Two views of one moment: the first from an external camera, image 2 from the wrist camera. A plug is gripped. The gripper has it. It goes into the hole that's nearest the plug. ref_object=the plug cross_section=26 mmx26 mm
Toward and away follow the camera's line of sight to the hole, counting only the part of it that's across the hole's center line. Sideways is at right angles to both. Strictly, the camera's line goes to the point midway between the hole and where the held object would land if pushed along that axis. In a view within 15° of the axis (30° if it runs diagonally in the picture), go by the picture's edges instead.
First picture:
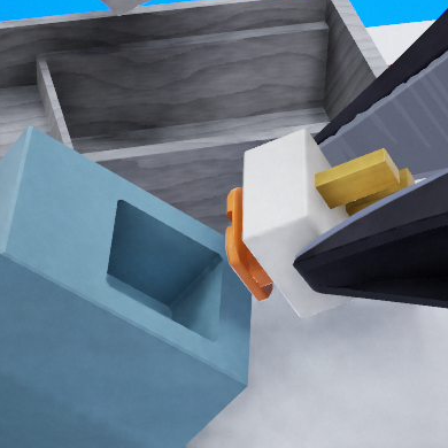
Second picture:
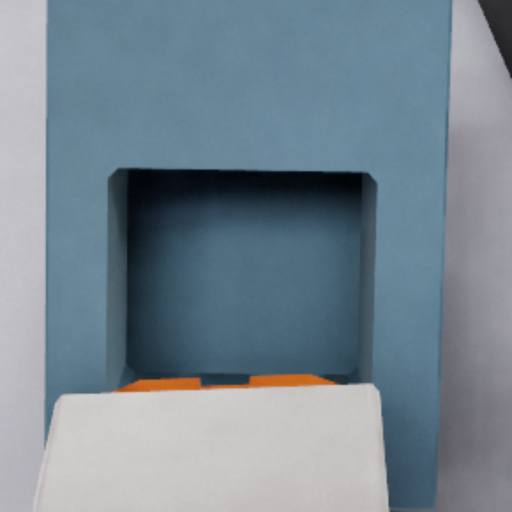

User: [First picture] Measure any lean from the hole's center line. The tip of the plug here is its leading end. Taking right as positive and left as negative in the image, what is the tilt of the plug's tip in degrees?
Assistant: -24°
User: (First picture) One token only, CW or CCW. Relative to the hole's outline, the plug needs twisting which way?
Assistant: CW
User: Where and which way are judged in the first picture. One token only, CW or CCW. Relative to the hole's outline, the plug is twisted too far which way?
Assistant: CCW
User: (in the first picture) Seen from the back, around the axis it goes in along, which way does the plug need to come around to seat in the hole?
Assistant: Clockwise
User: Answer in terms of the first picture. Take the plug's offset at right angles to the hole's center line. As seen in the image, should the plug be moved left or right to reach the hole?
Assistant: Left
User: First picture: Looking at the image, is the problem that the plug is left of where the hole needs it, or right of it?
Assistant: It's right of it.
